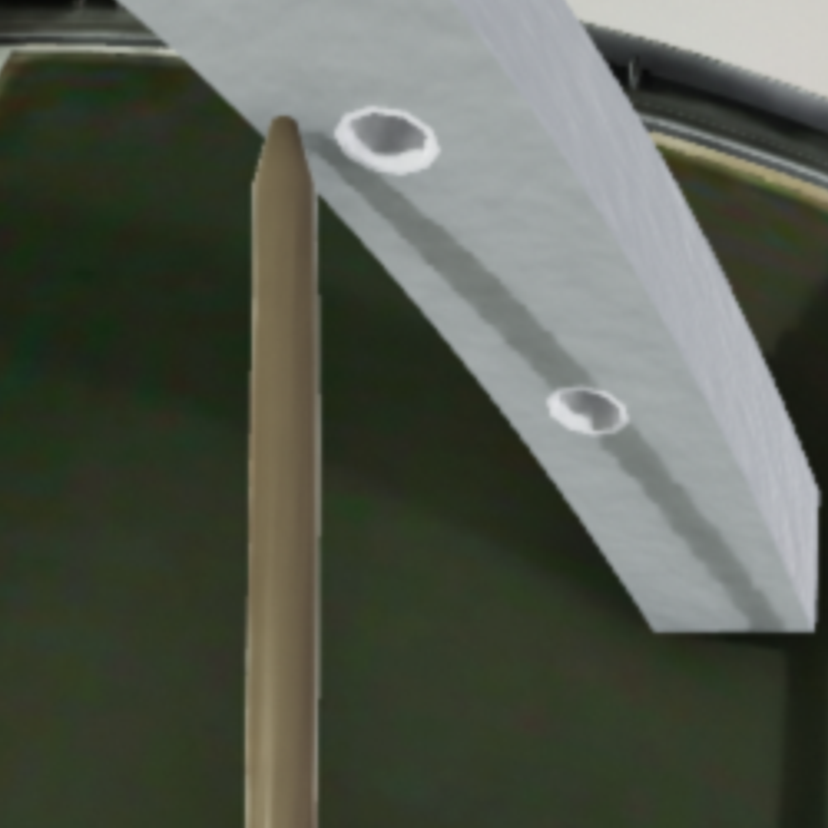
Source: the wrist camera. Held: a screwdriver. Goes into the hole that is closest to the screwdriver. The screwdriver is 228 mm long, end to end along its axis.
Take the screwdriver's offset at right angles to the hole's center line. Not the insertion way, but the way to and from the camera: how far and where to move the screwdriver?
0.8 mm farther from the camera
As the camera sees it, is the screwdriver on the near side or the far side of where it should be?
the near side
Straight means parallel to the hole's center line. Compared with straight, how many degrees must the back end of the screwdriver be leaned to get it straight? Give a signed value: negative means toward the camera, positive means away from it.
-6°
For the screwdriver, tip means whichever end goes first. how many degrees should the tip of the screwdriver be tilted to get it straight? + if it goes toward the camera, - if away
-6°
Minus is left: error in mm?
-9.3 mm
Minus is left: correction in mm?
9.3 mm
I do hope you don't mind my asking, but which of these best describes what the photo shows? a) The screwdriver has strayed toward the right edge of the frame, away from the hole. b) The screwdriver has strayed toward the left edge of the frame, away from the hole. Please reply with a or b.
b
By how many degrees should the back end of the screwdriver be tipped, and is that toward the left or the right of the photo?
10°, toward the left.
